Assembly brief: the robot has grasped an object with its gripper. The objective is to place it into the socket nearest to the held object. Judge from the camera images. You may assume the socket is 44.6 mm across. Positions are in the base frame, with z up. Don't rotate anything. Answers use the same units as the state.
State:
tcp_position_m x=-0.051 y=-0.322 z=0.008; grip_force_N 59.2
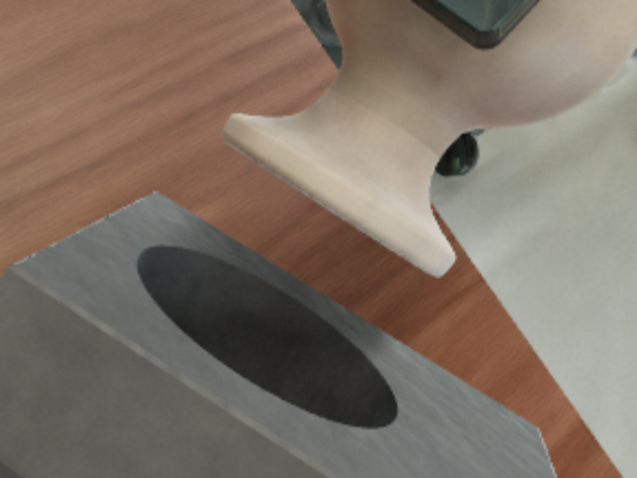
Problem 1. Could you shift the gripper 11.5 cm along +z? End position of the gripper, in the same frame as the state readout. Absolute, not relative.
x=-0.051 y=-0.322 z=0.123

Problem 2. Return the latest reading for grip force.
59.2 N
